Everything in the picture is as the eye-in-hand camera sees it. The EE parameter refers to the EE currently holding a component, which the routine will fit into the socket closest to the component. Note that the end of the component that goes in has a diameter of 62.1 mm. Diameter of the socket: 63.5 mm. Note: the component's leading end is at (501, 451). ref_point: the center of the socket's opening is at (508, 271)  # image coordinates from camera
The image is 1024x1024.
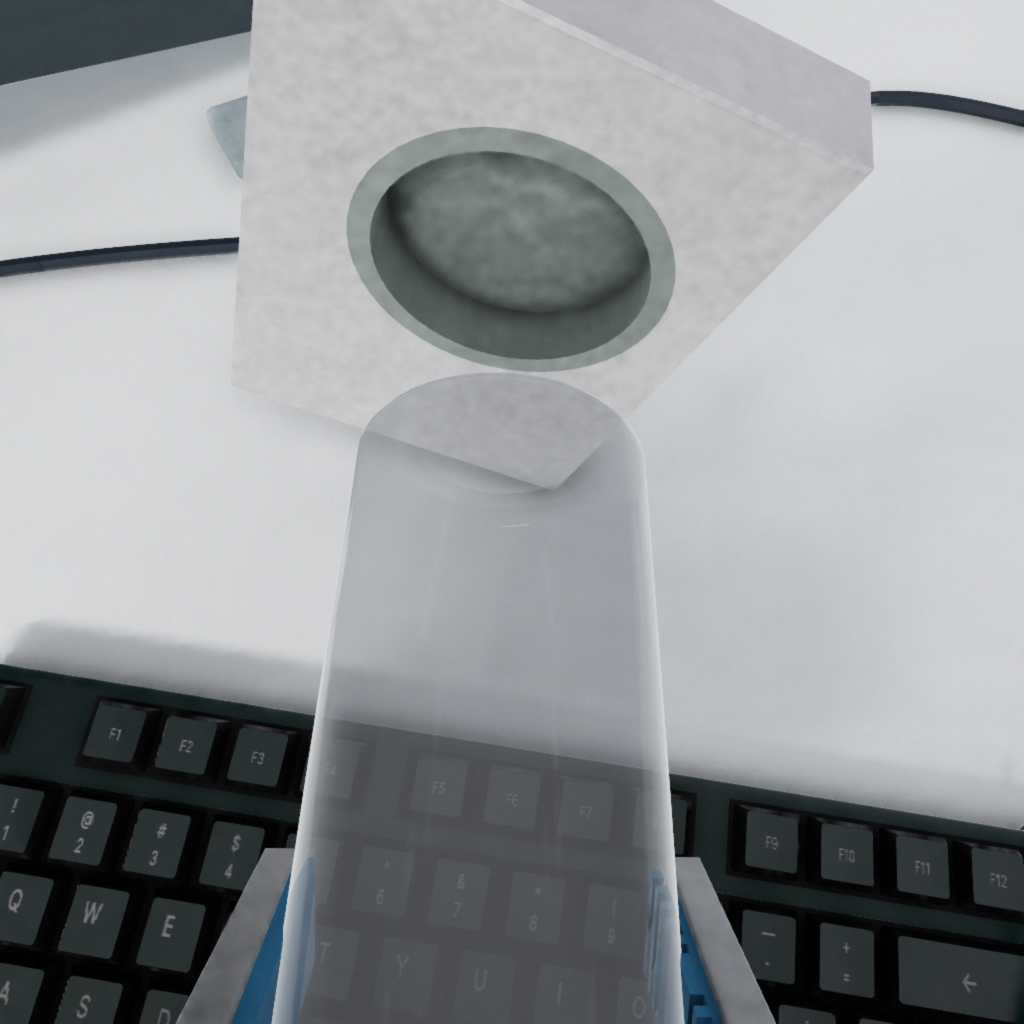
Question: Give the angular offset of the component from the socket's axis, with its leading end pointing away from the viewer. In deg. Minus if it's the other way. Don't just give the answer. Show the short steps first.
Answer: If it were straight, the component would be seen about 60° from end-on
It's seen about 56° from end-on
Its back end leans 60 - 56 = 4° toward the viewer, so its leading end points away from the viewer
Answer: 4
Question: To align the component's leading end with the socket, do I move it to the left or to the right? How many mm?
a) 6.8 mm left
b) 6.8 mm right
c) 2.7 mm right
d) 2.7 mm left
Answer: a
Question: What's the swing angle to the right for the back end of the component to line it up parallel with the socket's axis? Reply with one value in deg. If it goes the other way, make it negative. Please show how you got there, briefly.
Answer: Leading end at (501, 451)
50 mm back along its center line: (492, 671)
If it were straight, that would be at (456, 672)
The difference has a component of 34.5 px to the right
At about 5.23 px/mm, that's 34.5 / 5.23 = 6.6 mm
Its back end leans asin(6.6 / 50) = 8° that way, so its leading end points to the left
Answer: -8
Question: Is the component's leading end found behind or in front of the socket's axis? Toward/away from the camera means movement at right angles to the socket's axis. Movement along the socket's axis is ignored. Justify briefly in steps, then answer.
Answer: Leading end at (501, 451), socket at (508, 271)
Gap along the axis ≈ 38.5 mm
Pushed straight in, it lands at (529, 315)
Its miss has a component of 38.3 px away from the viewer
Scale that way ≈ 2.89 px/mm
Offset = 38.3 / 2.89 = 13.3 mm
Answer: Behind
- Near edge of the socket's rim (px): (530, 156)
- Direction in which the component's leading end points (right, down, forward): [0.03, -0.87, 0.49]
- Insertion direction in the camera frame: [0.17, -0.89, 0.43]
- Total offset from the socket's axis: 14.9 mm
